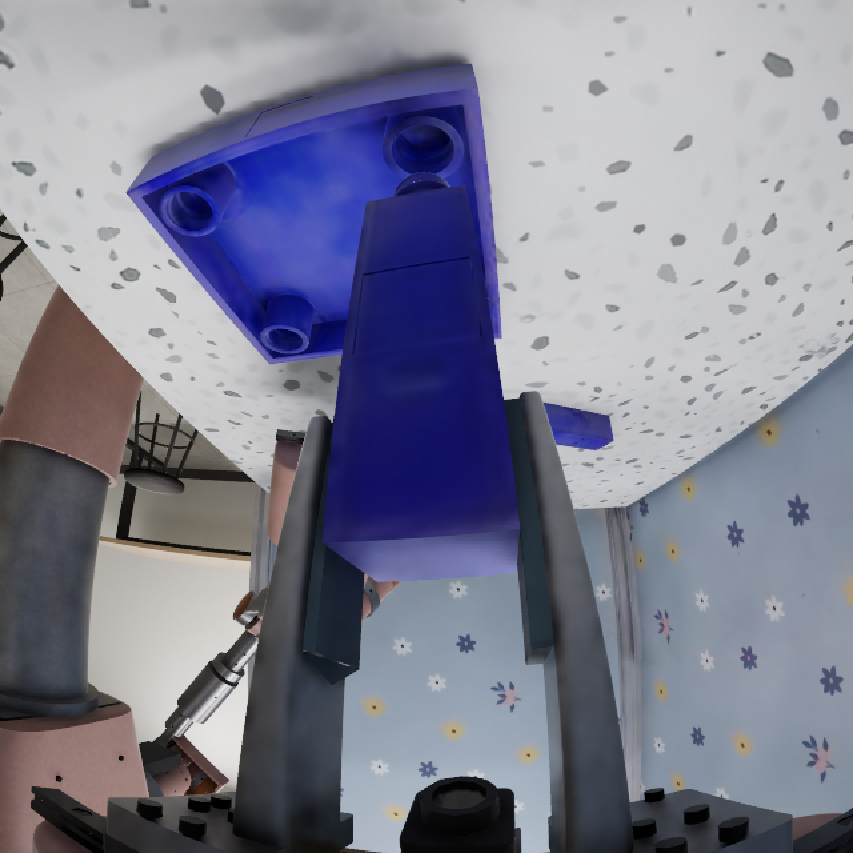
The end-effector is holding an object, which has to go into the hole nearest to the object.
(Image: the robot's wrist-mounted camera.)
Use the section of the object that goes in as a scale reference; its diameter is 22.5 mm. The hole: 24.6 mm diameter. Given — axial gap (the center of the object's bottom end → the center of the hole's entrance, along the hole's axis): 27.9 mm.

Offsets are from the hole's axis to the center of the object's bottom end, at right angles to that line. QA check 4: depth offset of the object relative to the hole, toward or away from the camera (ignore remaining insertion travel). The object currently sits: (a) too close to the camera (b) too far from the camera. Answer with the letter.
b
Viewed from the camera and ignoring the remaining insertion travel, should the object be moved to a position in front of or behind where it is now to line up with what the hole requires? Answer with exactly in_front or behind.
in_front
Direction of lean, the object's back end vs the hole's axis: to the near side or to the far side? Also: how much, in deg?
8° to the near side
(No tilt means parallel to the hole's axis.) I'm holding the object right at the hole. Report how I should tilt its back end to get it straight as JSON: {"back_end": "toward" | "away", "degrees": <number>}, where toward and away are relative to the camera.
{"back_end": "away", "degrees": 8}
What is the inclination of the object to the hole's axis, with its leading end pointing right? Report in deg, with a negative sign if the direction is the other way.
-1
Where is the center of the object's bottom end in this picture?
[423, 196]
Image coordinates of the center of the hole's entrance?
[422, 150]
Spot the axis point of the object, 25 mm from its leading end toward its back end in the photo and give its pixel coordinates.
[424, 231]
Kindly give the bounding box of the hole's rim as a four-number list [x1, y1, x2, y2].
[391, 124, 454, 175]
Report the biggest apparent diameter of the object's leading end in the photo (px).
58
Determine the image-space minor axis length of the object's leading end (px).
48
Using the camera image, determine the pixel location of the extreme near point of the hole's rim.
[423, 124]
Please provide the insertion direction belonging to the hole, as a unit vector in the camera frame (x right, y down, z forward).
[0.01, -0.91, 0.41]
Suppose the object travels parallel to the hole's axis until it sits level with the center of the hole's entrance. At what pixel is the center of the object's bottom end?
[424, 158]
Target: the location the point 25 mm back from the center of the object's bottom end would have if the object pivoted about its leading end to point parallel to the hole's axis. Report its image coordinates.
[422, 240]
